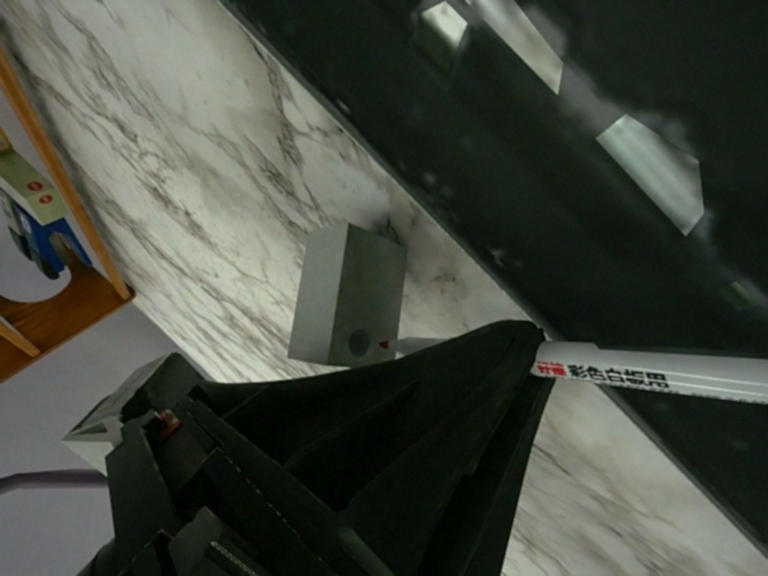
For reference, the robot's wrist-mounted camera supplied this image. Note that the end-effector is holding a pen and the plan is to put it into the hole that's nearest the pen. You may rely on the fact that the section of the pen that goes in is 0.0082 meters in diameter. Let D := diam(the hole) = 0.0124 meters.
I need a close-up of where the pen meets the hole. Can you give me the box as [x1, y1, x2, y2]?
[340, 270, 450, 380]
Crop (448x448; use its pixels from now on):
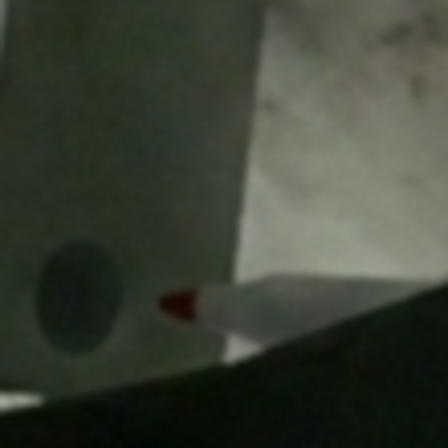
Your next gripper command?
Move the pen 0.80 cm toward the camera. Then push it straight in.
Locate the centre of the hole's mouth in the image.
[80, 297]
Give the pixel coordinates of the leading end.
[160, 303]
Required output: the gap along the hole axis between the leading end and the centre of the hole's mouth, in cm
0.42 cm
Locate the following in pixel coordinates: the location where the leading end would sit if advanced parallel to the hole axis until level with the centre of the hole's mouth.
[133, 300]
